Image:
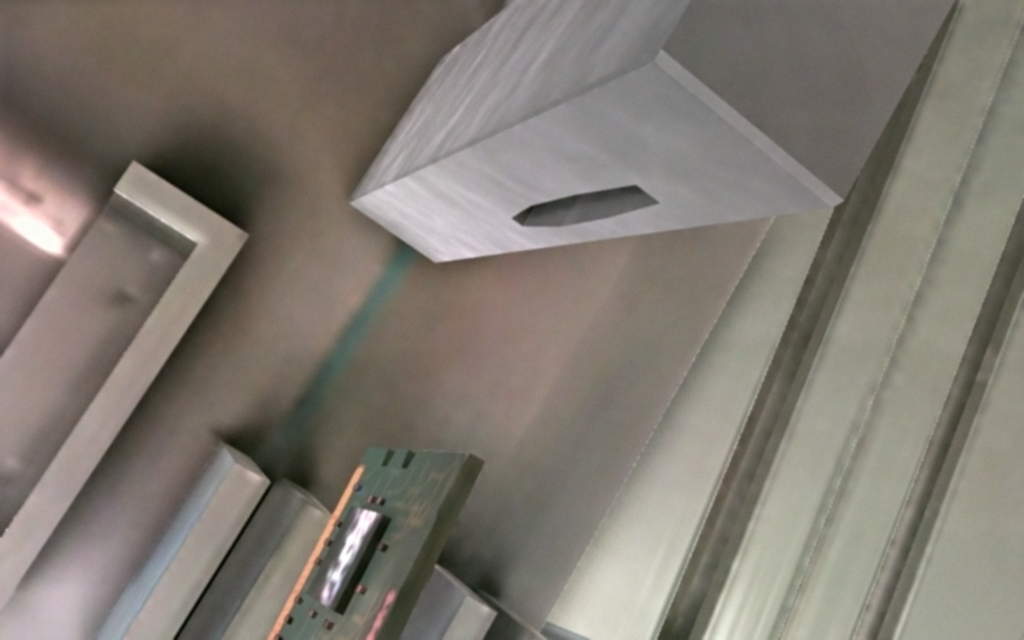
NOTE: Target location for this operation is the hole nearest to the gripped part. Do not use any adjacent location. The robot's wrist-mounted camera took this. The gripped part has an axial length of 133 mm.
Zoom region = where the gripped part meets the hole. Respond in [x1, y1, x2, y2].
[190, 20, 810, 640]
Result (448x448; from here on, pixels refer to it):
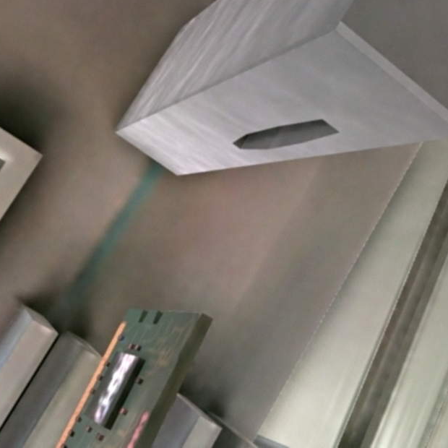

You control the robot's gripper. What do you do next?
Swing the gripped part's back end 4 degrees to the left and 6 degrees further from the camera, pivoting on its leading end. Move the gripped part 0.6 mm to the right and 4.2 mm nearer to the camera. Then guide it straight in.
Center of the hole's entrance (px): (276, 137)
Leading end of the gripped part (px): (164, 312)
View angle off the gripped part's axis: 83 degrees
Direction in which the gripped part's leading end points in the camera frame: [0.43, -0.86, 0.28]
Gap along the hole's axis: 27.6 mm
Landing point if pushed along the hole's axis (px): (268, 142)
